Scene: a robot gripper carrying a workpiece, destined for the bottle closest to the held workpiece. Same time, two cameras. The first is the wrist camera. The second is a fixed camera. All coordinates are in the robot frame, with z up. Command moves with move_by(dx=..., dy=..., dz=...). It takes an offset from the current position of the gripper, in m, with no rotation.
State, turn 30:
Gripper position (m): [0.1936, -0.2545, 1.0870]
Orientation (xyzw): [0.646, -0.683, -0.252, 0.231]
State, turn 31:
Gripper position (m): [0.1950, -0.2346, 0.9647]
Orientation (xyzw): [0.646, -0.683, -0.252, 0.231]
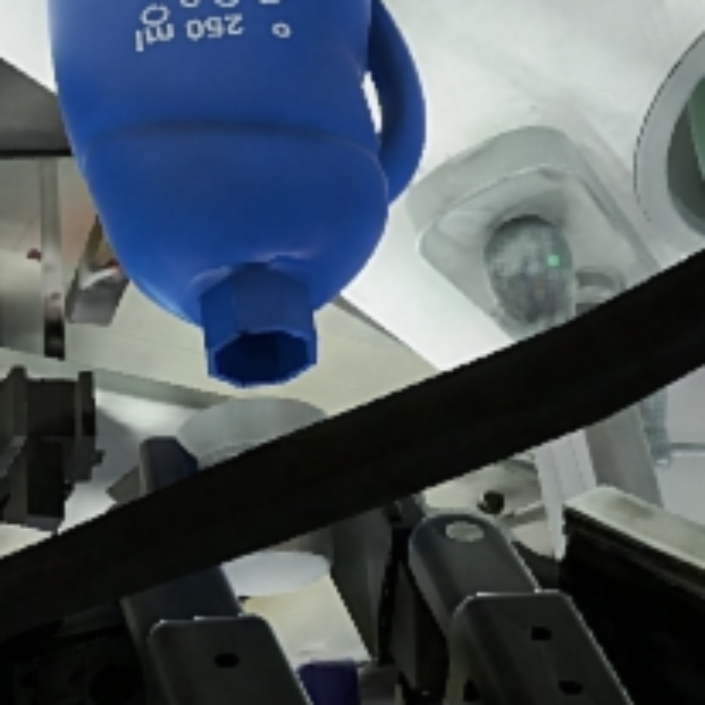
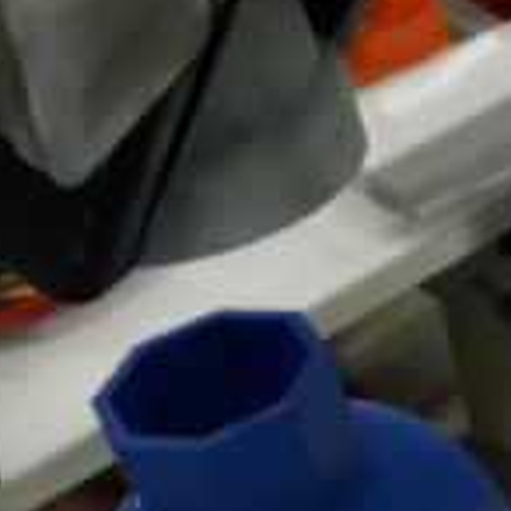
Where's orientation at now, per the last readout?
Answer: [0.646, -0.683, -0.252, 0.231]
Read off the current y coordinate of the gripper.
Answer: -0.2346
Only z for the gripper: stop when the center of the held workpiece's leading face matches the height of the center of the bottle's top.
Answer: move_by(dx=0.0000, dy=0.0000, dz=-0.0161)
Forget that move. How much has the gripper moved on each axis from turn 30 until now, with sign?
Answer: [0.0014, 0.0199, -0.1223]
